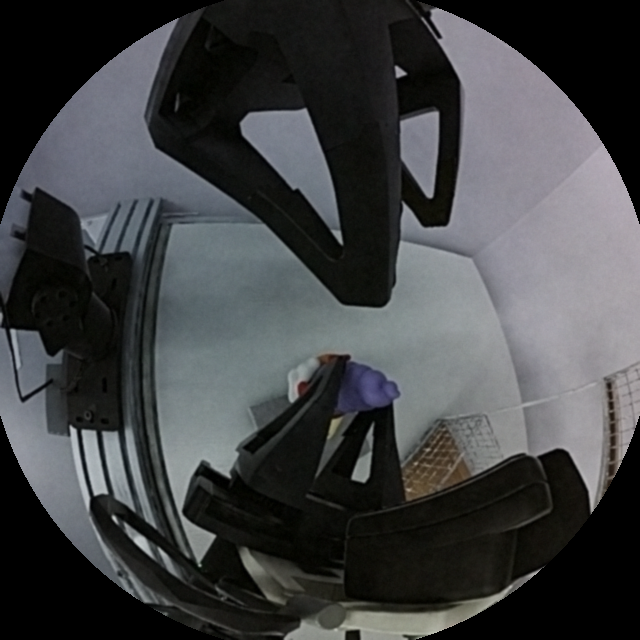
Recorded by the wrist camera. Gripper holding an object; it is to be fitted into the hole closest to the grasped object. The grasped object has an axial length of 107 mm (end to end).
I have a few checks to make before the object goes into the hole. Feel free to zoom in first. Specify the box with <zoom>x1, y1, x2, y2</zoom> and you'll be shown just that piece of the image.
<zoom>210, 260, 400, 450</zoom>
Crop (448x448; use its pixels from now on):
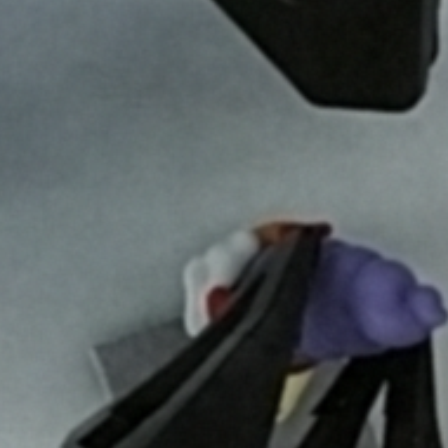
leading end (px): (234, 296)
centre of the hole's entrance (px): (258, 367)
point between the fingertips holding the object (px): (356, 272)
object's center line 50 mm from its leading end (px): (287, 297)
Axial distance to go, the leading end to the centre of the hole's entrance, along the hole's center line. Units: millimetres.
Can't tell exactly from this far: roughly 18 to 43 mm. A closer look would settle it.
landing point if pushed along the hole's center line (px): (214, 304)
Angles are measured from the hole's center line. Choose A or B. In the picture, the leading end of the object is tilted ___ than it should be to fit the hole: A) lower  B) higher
B
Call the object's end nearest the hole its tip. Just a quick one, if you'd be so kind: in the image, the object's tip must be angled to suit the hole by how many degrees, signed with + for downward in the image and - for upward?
+7.6°
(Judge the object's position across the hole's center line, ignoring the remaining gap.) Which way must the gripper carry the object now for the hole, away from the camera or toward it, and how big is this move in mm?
Away from the camera, 13 mm.
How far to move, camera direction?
13 mm away from the camera.
